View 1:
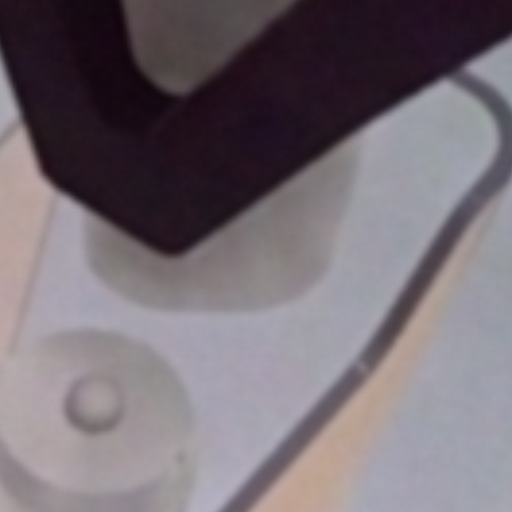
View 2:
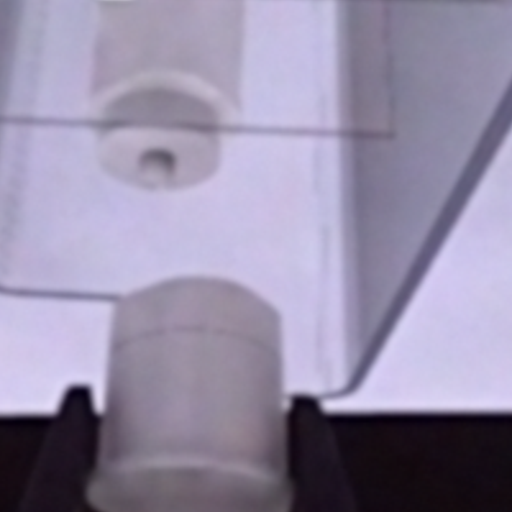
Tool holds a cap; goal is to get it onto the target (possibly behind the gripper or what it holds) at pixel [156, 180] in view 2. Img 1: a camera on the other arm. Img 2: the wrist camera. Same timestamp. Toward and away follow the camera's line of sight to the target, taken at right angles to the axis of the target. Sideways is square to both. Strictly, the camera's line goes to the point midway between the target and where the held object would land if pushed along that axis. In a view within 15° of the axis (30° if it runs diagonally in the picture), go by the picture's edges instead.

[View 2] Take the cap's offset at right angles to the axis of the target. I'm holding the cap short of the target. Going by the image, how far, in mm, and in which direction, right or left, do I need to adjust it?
6.9 mm, left

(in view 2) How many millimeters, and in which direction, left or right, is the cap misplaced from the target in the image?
6.9 mm, right

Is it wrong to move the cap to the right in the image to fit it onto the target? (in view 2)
Yes

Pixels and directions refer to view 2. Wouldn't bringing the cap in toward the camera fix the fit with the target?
Yes

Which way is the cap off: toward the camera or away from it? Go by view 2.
Away from the camera, 1.6 mm.

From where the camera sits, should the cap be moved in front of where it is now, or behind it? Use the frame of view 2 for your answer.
in front

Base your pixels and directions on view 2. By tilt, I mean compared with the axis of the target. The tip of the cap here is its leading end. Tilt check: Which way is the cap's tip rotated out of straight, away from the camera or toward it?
The tip is rotated 6° away from the camera.
